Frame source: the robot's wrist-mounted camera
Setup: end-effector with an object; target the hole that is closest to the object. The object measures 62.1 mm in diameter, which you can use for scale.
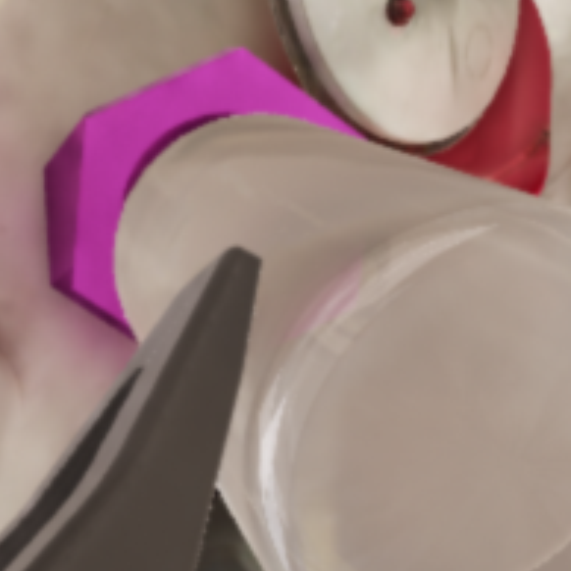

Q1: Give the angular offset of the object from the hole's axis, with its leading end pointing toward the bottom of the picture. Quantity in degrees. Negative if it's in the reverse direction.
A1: 0.3

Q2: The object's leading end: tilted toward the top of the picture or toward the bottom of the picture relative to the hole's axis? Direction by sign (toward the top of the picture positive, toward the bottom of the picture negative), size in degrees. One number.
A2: -0.3

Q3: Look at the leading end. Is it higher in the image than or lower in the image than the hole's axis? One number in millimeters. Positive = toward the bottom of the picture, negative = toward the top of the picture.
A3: -8.5

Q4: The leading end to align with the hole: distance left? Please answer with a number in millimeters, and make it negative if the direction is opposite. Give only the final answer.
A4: -7.1
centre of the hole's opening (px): (225, 217)
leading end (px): (259, 258)
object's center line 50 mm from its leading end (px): (316, 320)
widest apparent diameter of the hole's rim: 208 px
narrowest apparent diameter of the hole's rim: 203 px
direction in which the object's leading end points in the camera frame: [-0.25, -0.05, 0.97]
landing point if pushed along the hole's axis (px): (203, 192)
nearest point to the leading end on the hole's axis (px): (291, 294)
